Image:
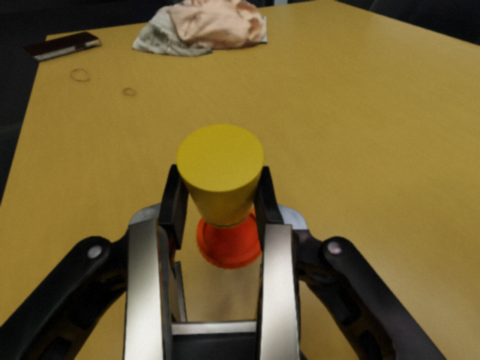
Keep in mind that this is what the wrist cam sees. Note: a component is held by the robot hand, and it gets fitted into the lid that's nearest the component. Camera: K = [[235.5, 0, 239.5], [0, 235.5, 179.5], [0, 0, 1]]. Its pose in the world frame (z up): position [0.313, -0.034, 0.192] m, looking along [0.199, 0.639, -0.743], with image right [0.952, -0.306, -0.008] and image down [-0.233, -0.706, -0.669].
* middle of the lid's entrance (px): (231, 229)
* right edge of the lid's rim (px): (259, 226)
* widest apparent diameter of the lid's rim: 56 px
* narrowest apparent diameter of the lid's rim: 49 px
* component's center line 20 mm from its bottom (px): (223, 187)
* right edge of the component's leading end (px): (251, 201)
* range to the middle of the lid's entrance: 16.6 cm
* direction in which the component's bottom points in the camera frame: [0.00, 0.57, 0.82]
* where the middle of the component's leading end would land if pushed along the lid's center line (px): (226, 221)
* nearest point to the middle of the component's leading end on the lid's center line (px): (230, 212)
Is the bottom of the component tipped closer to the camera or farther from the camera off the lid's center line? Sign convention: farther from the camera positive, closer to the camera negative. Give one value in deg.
7
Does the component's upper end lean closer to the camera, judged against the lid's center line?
yes
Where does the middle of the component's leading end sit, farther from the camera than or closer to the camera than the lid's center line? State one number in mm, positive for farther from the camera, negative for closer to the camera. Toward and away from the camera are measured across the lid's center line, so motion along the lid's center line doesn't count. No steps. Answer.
7.1
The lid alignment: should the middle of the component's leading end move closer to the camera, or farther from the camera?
closer
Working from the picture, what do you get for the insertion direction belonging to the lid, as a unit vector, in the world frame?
[0.00, 0.00, -1.00]
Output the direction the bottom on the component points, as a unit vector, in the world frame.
[0.03, 0.13, -0.99]
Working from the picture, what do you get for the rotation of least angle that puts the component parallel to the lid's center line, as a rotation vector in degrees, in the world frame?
[-7, 2, 0]
